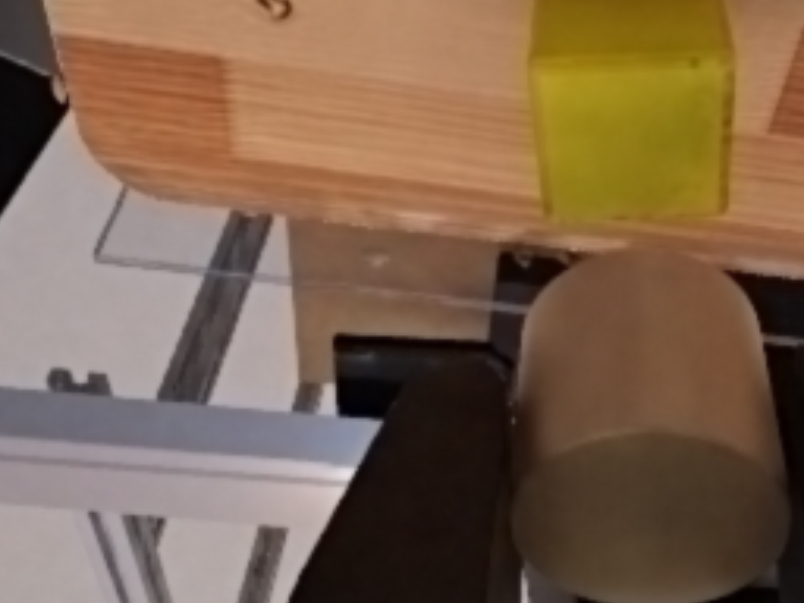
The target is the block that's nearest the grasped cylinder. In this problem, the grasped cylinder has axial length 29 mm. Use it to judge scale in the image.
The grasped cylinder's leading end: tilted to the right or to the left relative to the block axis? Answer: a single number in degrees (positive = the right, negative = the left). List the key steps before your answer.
Leading end at (640, 341)
20 mm back along its center line: (646, 463)
If it were straight, that would be at (643, 475)
The difference has a component of 3.0 px to the right
At about 9.19 px/mm, that's 3.0 / 9.19 = 0.3 mm
Its tail end leans asin(0.3 / 20) = 1° that way, so its leading end points to the left
So: -1
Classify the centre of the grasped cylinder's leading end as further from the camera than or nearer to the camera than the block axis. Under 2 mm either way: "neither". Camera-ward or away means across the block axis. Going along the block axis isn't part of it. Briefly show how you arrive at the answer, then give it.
Leading end at (640, 341), block at (632, 148)
Gap along the axis ≈ 36.1 mm
Pushed straight on, it lands at (635, 162)
Its miss has a component of 13.9 px further from the camera
Scale that way ≈ 5.53 px/mm
Offset = 13.9 / 5.53 = 2.5 mm
So: further
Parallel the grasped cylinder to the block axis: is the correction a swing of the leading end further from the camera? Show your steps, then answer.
If it were straight, the grasped cylinder would be seen about 47° from end-on
It's seen about 41° from end-on
Its tail end leans 47 - 41 = 6° nearer to the camera, so its leading end points further from the camera
So: no
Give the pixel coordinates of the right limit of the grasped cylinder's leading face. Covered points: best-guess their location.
(758, 337)
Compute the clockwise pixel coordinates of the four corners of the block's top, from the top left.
(523, 66), (734, 56), (727, 220), (544, 227)
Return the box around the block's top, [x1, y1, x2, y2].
[523, 56, 734, 227]
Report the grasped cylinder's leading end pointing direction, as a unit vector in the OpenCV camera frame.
[0.01, -0.65, 0.76]
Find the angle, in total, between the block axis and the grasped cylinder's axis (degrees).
6°
